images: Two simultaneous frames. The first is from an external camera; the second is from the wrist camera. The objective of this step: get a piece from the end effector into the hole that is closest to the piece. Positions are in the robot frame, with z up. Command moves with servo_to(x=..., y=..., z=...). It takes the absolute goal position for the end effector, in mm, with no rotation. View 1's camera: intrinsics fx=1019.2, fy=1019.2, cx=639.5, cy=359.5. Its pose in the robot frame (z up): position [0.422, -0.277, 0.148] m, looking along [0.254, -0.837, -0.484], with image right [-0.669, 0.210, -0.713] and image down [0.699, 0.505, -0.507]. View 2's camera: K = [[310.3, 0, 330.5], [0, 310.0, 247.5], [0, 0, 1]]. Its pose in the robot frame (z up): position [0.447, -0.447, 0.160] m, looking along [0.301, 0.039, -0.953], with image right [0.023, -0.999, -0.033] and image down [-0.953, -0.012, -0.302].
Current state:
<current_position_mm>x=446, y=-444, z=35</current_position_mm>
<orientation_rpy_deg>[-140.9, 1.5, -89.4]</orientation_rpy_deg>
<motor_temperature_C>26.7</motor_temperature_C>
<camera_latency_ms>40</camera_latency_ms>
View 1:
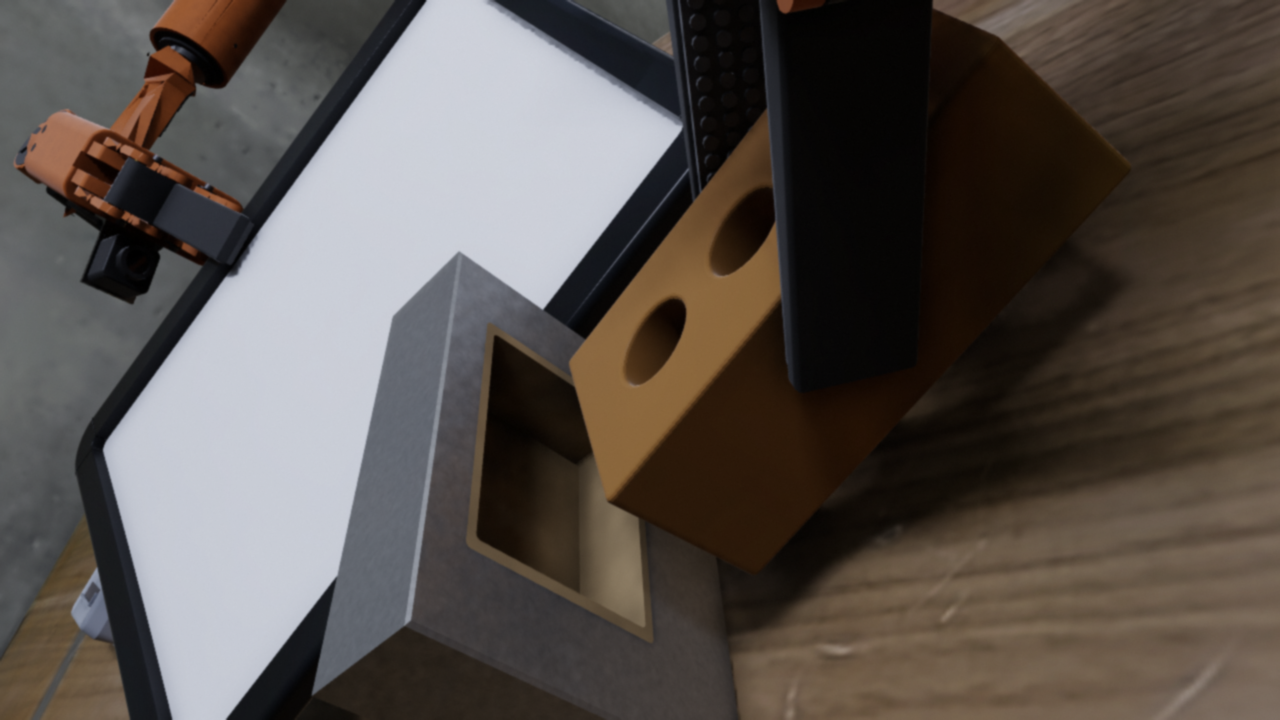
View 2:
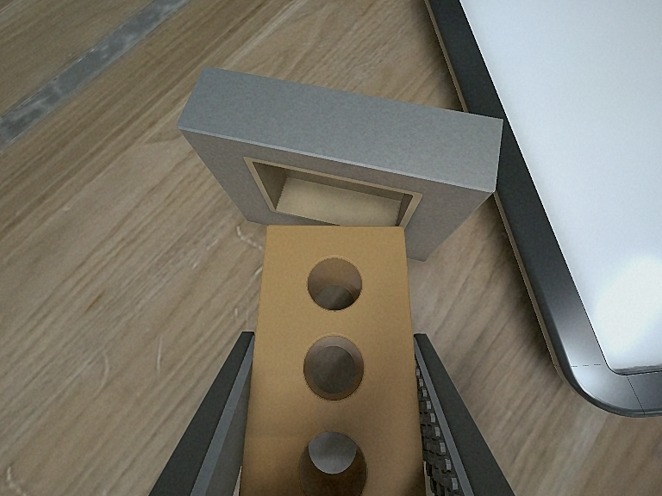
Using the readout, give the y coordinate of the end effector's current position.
-444 mm
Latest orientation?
[-140.9, 1.5, -89.4]
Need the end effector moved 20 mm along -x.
servo_to(x=426, y=-444, z=35)
